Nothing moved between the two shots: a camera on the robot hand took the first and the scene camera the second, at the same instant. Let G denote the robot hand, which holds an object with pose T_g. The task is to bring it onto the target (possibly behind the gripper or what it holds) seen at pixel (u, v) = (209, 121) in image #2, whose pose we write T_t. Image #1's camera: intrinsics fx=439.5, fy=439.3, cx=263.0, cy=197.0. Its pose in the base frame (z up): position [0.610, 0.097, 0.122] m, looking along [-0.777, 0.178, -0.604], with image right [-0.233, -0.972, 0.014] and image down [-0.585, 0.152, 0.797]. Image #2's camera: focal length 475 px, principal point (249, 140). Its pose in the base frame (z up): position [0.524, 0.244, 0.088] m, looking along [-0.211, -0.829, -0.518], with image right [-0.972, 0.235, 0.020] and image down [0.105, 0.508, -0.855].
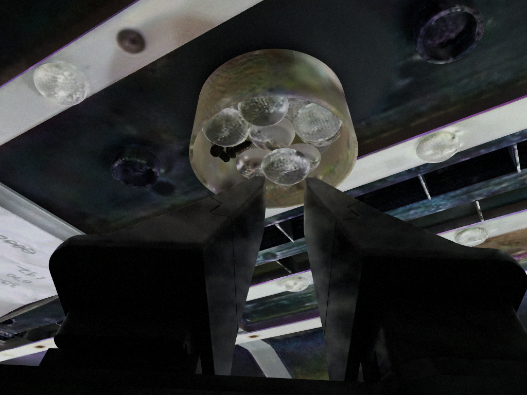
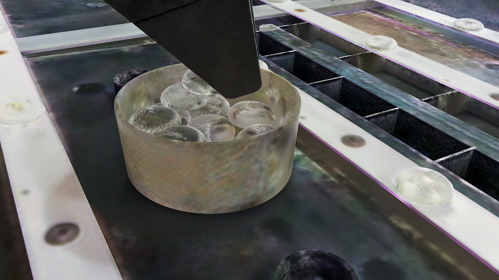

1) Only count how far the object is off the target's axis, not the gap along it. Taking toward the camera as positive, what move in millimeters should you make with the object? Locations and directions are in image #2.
4 mm
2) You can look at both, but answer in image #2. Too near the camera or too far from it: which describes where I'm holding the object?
Too far from it.
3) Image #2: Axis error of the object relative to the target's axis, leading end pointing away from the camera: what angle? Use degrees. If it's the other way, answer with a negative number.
4
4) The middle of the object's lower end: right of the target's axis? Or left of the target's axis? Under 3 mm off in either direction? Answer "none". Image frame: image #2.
none
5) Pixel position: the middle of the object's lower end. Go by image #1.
(285, 164)
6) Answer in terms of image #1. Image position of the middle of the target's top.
(272, 141)
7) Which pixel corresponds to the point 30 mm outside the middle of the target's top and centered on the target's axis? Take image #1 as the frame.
(275, 213)
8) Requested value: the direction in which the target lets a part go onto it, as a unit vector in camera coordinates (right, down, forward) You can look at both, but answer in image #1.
[-0.01, -0.80, 0.60]
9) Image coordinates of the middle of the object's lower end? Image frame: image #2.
(208, 82)
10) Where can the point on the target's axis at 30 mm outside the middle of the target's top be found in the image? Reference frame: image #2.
(207, 25)
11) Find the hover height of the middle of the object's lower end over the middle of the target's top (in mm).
11
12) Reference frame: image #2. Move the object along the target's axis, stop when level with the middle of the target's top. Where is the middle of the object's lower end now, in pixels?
(209, 115)
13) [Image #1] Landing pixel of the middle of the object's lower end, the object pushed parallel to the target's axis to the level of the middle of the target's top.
(284, 140)
